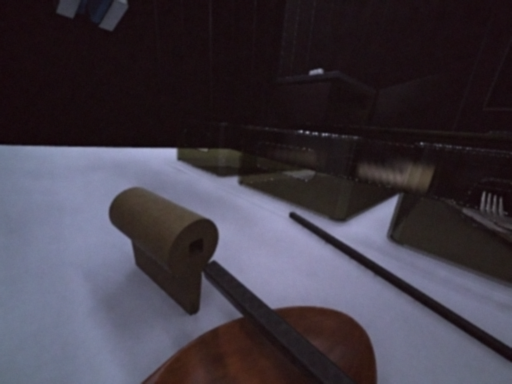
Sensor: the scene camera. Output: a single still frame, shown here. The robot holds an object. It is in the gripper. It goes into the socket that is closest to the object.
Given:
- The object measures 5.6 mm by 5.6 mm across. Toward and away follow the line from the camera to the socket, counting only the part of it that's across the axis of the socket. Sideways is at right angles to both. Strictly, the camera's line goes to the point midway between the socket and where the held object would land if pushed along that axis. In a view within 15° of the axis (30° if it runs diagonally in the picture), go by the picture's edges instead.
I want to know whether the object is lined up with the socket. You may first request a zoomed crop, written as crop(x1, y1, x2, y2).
crop(150, 210, 270, 330)
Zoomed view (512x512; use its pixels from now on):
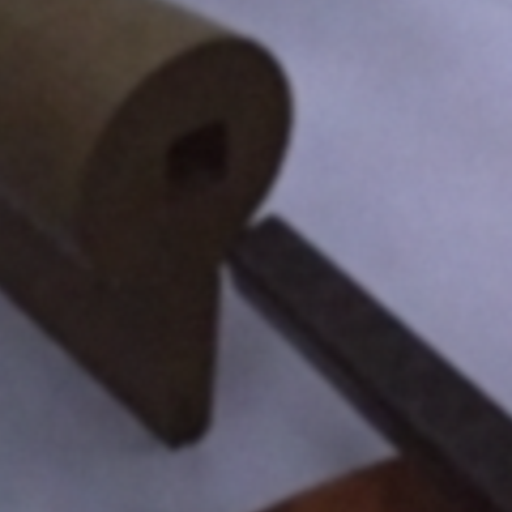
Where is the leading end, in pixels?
(249, 245)
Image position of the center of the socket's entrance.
(197, 162)
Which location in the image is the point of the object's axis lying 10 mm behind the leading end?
(324, 314)
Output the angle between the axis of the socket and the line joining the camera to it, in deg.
48
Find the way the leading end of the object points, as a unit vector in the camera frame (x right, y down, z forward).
[-0.71, -0.30, 0.63]
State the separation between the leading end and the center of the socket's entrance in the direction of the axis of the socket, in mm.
6.7
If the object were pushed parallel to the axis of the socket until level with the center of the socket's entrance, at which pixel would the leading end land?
(198, 210)
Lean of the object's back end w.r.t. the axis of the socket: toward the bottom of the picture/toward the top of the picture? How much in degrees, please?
6° down
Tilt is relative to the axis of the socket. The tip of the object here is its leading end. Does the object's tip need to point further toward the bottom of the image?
Yes
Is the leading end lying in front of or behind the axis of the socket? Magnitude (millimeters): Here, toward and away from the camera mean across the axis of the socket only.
3.7 mm behind
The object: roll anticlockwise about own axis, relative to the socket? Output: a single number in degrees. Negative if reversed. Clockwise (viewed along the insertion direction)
15
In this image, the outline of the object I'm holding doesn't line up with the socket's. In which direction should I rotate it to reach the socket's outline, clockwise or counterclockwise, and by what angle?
Clockwise, 15°.
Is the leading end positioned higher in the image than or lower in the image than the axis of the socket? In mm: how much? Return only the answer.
3.2 mm lower
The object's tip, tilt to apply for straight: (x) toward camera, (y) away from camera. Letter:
x
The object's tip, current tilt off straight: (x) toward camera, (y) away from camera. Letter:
y
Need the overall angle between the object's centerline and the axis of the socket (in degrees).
7
